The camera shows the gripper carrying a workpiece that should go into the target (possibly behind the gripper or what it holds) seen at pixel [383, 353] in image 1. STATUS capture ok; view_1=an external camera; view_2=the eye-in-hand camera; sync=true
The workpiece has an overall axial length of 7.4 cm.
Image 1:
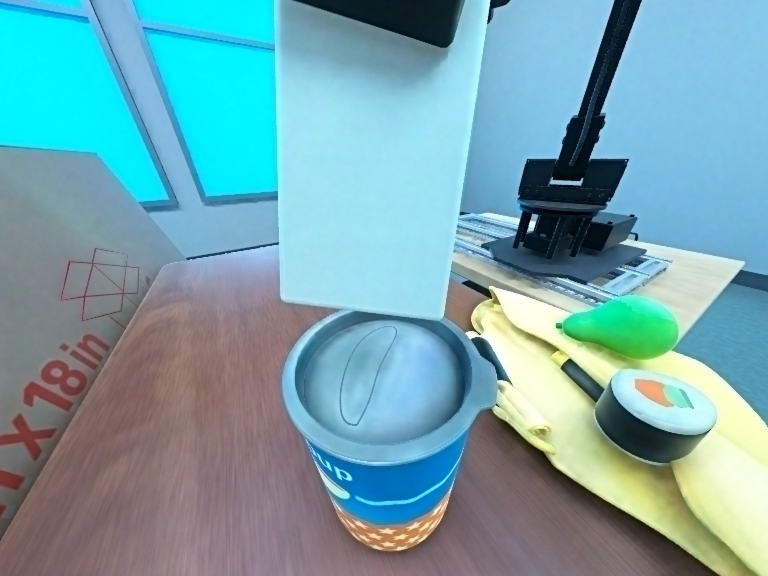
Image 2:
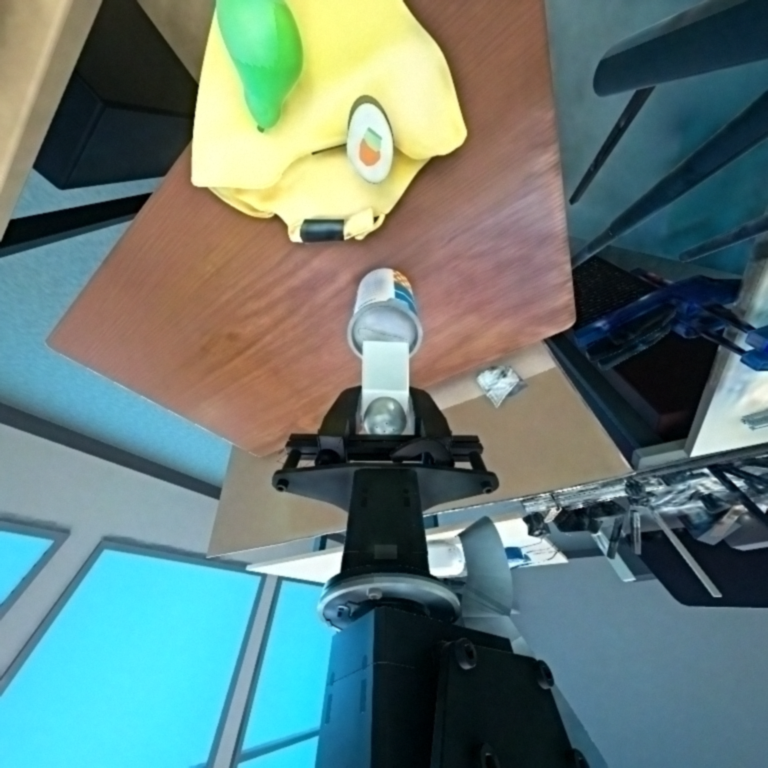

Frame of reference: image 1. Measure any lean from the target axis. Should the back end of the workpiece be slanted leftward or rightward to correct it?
It should be slanted leftward.

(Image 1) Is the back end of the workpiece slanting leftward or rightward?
It slants rightward.

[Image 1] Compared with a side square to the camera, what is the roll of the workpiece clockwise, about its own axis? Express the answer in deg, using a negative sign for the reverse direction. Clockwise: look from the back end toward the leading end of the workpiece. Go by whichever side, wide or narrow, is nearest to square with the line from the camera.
5

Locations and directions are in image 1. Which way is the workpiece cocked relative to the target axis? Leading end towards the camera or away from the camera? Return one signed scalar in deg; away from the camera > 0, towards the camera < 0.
1

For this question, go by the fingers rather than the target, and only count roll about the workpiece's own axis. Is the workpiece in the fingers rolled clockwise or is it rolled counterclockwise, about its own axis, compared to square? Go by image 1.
Clockwise
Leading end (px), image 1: [370, 278]
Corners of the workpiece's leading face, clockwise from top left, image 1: [325, 249], [428, 262], [443, 324], [278, 304]
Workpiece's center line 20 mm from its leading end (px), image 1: [375, 205]
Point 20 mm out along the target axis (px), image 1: [381, 305]
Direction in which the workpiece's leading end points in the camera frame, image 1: [-0.09, 0.86, 0.49]
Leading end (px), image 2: [384, 361]
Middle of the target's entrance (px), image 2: [384, 337]
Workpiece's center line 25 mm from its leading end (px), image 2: [384, 379]
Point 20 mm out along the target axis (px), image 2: [384, 351]
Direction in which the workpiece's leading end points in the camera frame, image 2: [0.00, -0.61, 0.79]
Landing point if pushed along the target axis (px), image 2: [385, 340]
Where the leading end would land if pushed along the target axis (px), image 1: [374, 353]

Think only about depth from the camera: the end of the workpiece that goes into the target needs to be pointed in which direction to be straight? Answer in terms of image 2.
Toward the camera

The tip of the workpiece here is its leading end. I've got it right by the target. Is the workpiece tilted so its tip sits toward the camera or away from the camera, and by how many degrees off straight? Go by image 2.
Tip away from the camera, 7°
